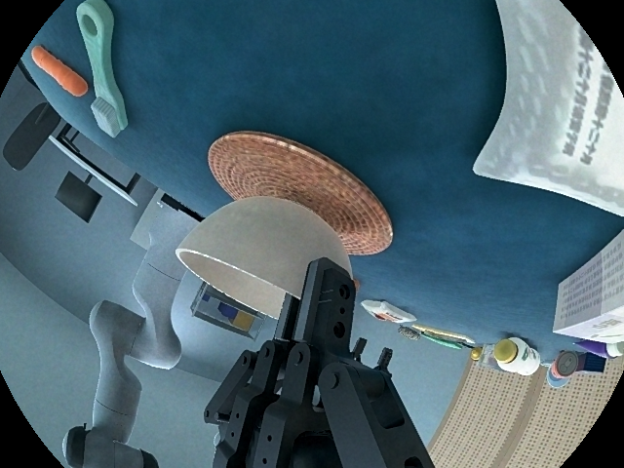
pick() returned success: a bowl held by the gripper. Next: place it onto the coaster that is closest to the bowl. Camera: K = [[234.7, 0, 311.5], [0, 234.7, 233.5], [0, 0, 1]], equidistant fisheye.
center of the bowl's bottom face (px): x=294, y=222
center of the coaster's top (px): x=292, y=210
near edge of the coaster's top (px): x=316, y=159
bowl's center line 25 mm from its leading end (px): x=280, y=250
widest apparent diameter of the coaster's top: 203 px
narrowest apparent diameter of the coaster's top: 79 px
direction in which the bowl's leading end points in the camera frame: [0.35, -0.81, 0.48]
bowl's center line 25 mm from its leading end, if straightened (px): x=279, y=252
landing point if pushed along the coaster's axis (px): x=301, y=208
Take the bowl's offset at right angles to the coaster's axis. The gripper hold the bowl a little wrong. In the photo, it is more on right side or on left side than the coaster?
Right side
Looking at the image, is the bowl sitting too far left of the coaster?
No
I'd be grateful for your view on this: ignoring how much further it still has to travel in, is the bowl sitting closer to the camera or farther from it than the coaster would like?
closer
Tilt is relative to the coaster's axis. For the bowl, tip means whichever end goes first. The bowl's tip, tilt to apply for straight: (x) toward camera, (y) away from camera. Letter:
x
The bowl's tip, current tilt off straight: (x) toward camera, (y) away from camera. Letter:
y
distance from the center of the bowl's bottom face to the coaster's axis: 15 mm
